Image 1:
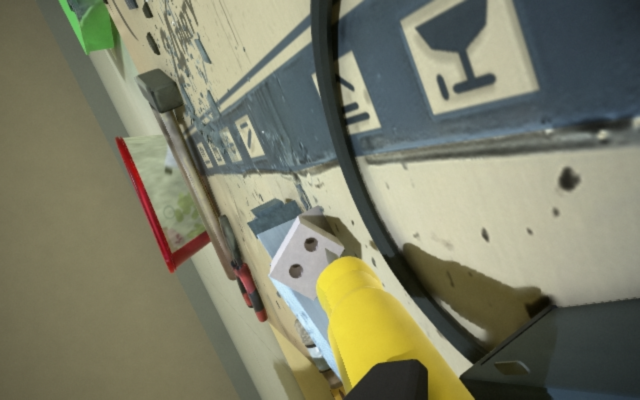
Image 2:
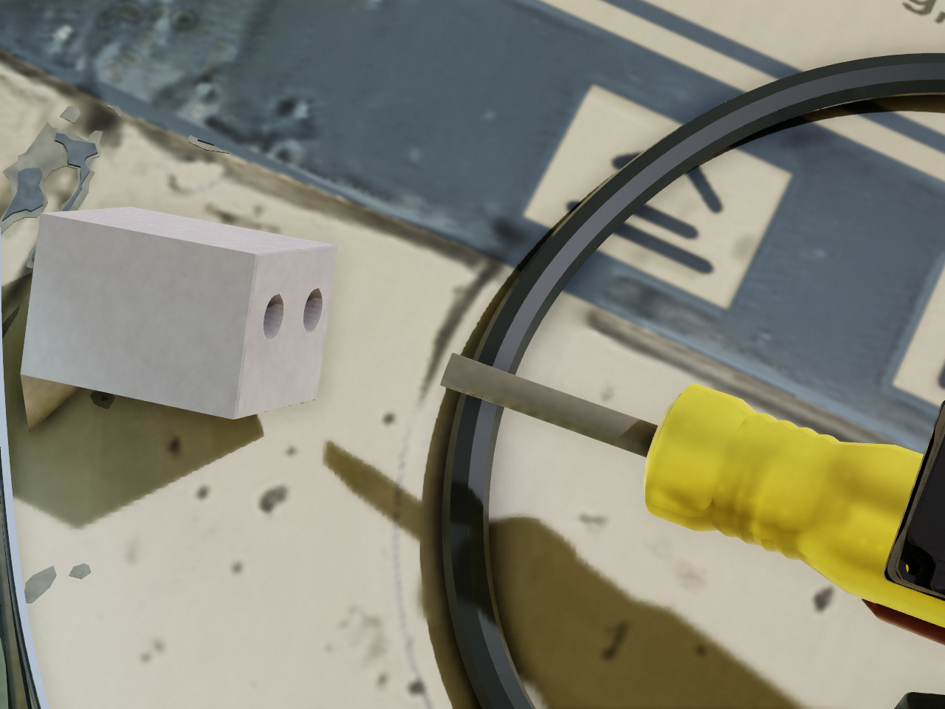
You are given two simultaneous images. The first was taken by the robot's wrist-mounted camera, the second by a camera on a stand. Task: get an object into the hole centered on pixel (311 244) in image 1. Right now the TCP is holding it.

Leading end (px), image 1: (329, 252)
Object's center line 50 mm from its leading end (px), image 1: (348, 288)
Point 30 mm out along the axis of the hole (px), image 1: (314, 253)
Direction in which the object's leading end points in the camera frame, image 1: [-0.14, -0.19, 0.97]
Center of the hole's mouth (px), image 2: (312, 310)
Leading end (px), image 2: (446, 368)
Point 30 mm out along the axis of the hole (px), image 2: (460, 339)
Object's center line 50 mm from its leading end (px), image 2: (687, 454)
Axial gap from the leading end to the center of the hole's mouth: 26.6 mm
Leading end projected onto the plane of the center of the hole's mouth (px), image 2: (317, 342)
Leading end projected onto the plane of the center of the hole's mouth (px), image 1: (324, 244)

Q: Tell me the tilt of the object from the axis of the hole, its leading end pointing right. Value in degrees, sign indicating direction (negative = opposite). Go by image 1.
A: -4

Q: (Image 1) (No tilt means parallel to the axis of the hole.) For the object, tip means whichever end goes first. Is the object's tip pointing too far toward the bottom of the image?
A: No

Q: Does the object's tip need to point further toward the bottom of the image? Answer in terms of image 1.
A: Yes
